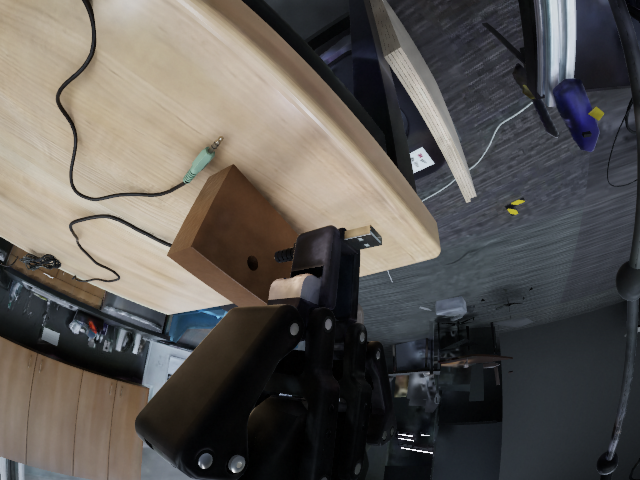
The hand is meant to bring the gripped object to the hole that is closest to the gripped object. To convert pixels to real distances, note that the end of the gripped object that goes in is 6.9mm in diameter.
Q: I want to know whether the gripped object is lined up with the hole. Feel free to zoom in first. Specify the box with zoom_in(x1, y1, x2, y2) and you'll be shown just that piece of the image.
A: zoom_in(230, 220, 330, 320)
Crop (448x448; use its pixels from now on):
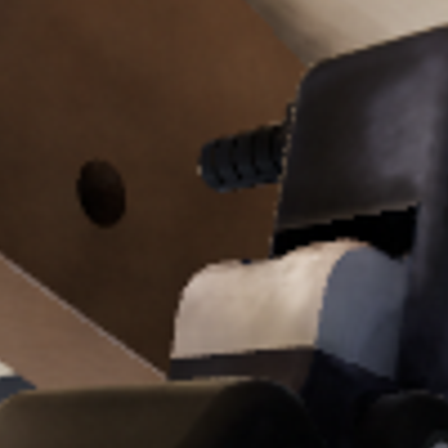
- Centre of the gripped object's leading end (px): [214, 166]
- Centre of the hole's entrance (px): [102, 193]
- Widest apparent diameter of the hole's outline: 70 px
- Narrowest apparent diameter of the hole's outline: 47 px
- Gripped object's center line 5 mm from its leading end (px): [245, 159]
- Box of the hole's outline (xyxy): [77, 158, 125, 227]
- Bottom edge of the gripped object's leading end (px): [220, 192]
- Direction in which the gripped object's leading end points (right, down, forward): [-0.82, 0.20, 0.54]
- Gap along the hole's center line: 21 mm
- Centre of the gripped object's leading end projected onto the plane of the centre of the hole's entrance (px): [86, 195]

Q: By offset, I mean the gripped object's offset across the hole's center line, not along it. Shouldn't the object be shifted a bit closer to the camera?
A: No

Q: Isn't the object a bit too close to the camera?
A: Yes
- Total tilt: 4°
